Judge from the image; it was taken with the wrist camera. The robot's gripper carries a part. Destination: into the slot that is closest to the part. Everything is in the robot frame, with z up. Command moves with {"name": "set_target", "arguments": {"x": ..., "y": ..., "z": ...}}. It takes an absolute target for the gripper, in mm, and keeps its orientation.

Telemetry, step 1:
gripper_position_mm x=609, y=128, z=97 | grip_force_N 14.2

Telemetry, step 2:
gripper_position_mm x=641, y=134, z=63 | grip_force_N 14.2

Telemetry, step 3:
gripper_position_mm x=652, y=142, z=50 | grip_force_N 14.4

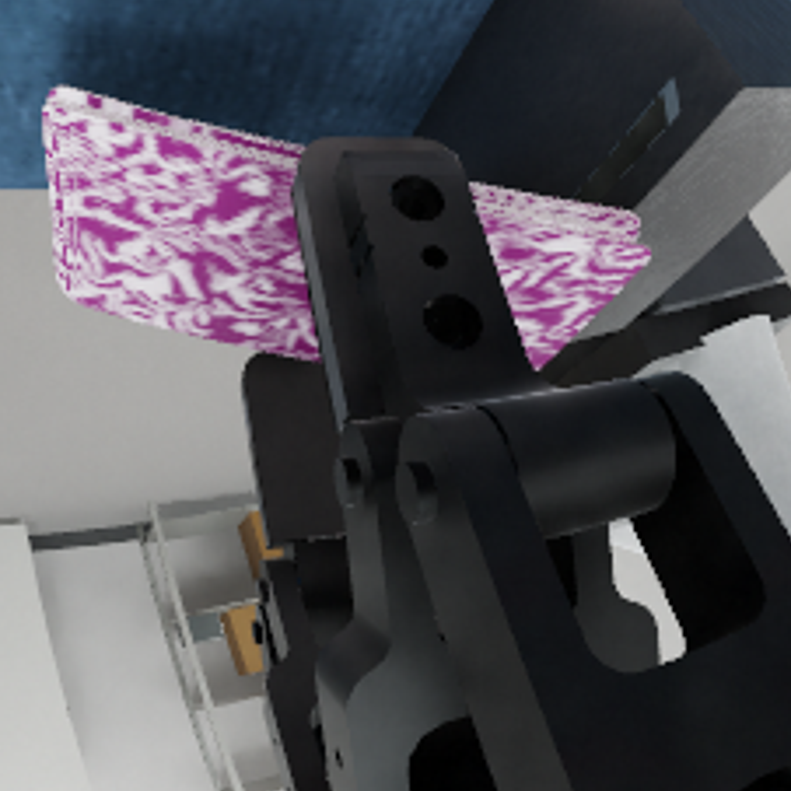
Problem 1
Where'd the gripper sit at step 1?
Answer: x=609, y=128, z=97

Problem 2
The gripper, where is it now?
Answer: x=652, y=142, z=50
